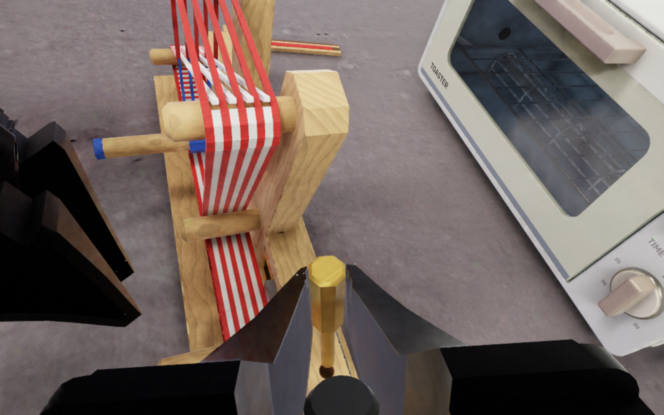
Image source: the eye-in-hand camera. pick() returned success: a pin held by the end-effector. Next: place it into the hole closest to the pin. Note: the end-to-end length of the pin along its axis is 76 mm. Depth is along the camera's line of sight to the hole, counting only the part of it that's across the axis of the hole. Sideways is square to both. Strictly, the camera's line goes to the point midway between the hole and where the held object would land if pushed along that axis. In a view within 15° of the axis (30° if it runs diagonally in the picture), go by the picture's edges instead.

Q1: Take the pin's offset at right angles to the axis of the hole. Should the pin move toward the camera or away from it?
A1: away

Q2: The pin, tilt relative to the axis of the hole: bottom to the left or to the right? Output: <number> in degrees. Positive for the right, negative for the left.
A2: 11

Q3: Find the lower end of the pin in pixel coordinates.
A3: (327, 362)

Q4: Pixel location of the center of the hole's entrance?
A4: (326, 370)

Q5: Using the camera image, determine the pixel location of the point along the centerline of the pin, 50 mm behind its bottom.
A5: (327, 309)

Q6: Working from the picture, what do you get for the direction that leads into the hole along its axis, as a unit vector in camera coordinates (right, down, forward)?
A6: [-0.20, 0.61, 0.77]

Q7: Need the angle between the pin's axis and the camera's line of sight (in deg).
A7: 21°

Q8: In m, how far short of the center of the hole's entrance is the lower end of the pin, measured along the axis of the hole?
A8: 0.0217 m

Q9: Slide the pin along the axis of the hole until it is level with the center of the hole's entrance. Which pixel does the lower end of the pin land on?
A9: (319, 376)

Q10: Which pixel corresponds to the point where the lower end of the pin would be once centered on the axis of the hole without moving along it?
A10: (335, 356)
